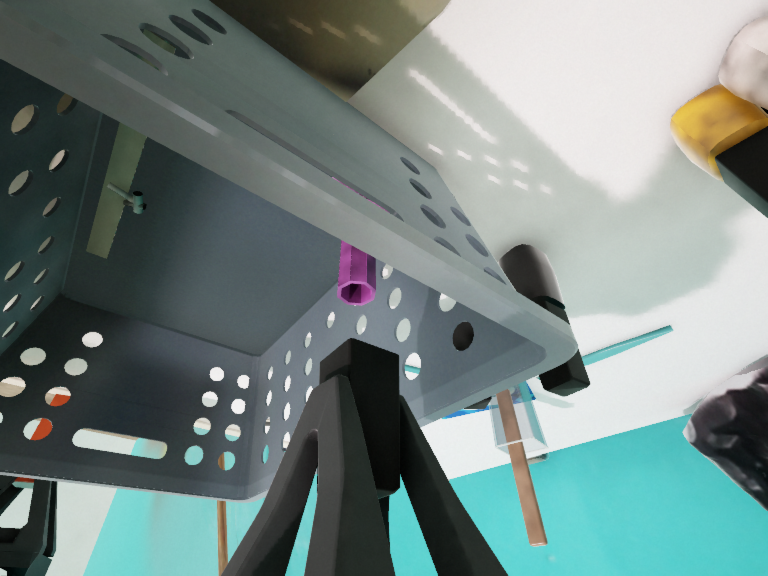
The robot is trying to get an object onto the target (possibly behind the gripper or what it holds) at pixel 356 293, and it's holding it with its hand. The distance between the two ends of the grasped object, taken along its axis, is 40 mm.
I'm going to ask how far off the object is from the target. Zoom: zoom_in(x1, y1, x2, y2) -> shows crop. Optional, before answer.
zoom_in(270, 230, 490, 450)
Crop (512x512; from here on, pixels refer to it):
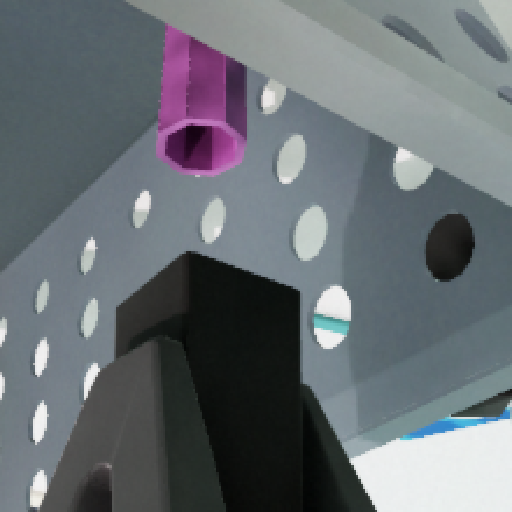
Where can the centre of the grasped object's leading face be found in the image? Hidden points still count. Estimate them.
[207, 301]
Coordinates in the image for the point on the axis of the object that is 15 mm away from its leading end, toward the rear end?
[206, 403]
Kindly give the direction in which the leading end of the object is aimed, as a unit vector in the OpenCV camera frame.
[-0.04, -0.76, 0.64]
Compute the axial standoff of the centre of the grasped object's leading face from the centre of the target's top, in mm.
27.9 mm
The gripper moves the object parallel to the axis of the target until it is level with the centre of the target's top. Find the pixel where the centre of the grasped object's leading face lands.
[211, 148]
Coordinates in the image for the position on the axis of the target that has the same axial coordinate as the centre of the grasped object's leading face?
[195, 301]
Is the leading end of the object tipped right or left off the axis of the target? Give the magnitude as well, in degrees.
Left, 1°
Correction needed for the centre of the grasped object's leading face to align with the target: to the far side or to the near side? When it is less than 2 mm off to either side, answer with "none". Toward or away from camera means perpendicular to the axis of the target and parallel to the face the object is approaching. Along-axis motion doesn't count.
none
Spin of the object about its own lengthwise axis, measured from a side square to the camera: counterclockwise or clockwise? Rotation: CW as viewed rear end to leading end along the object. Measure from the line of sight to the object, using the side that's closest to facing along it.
Clockwise
